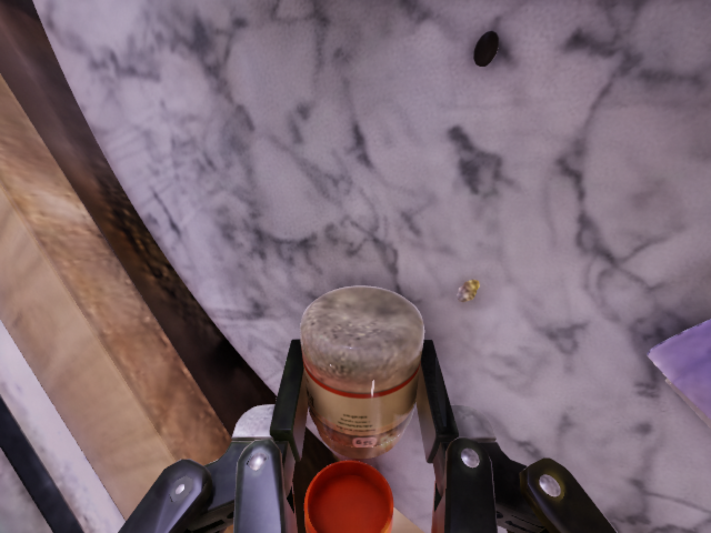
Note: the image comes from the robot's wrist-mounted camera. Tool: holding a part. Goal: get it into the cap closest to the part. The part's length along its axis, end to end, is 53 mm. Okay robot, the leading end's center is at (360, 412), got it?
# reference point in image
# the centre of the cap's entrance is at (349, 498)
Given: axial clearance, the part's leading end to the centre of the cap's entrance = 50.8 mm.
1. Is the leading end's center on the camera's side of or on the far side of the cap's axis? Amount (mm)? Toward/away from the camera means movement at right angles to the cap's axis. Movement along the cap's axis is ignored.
camera's side, 2.4 mm
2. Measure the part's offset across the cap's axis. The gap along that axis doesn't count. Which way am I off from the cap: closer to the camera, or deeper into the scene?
Closer to the camera.
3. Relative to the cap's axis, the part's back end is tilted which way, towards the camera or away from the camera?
towards
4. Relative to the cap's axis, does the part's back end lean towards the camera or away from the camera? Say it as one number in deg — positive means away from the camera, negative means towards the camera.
-11.9
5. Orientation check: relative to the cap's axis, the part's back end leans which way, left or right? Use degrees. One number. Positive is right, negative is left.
0.0
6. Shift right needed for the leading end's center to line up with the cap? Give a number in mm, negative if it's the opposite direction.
-5.2
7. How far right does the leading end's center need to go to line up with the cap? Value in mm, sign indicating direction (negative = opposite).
-5.2
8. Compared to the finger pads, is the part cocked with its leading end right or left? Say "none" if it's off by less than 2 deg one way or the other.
none
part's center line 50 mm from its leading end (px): (362, 317)
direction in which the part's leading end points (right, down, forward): [0.00, 0.91, 0.42]
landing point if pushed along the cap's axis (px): (359, 503)
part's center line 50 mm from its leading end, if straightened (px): (361, 305)
